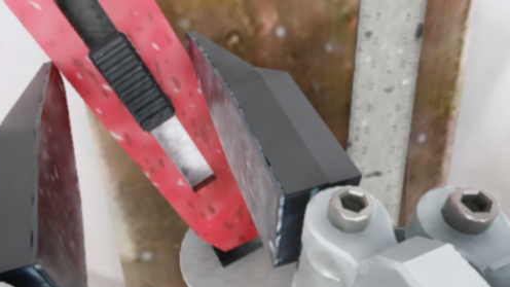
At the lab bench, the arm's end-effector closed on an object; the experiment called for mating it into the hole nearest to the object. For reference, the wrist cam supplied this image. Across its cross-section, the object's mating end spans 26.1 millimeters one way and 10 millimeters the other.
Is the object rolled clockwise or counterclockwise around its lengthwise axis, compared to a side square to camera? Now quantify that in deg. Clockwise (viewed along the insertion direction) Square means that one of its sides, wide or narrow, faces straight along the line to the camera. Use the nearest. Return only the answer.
clockwise, 3.9 degrees
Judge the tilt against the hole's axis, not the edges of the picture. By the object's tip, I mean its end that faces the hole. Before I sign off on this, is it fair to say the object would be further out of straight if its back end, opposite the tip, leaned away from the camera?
Yes
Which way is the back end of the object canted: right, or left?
It's canted left.
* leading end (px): (249, 231)
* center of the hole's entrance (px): (251, 237)
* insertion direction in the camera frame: [0.33, 0.71, 0.62]
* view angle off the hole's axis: 42.1 degrees
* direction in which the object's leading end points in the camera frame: [0.48, 0.70, 0.53]
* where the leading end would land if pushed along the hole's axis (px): (252, 238)
